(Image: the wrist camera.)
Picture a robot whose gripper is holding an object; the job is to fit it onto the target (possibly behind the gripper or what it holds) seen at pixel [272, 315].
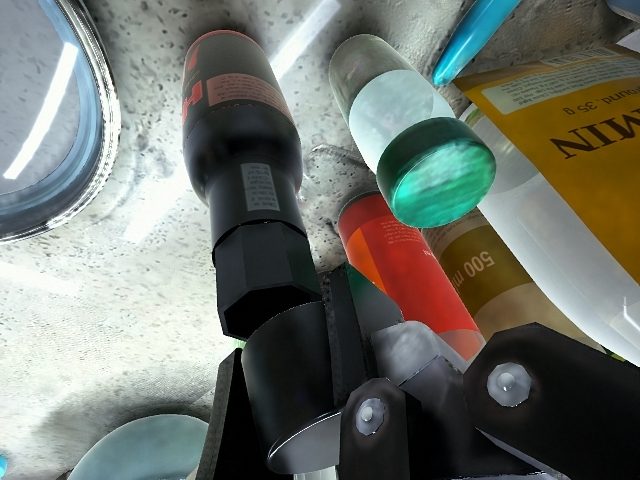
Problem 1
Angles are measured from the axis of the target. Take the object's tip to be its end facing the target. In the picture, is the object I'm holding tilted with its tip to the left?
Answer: Yes
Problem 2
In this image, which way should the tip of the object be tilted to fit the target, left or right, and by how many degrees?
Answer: Right, 5 degrees
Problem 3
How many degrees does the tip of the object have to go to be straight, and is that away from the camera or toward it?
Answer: 2°, toward the camera
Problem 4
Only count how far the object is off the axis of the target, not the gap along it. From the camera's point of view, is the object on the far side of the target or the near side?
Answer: The far side
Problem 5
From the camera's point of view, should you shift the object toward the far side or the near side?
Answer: The near side
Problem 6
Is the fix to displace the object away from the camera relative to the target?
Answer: No
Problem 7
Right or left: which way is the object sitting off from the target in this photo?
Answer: right
